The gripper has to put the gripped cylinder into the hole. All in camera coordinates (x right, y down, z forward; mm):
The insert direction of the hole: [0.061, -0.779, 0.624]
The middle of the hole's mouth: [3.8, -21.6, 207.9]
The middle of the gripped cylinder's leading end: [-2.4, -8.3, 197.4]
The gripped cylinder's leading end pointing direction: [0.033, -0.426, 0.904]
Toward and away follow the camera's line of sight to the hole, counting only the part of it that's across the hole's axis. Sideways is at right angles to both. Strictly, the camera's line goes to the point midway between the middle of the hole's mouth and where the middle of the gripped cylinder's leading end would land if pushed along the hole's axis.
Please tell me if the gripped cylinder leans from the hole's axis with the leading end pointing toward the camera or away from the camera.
Away
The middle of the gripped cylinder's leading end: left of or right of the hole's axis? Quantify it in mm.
Left, 5.1 mm
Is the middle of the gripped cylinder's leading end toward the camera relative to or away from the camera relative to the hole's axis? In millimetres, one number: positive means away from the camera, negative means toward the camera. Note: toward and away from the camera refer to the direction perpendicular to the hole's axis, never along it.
0.4
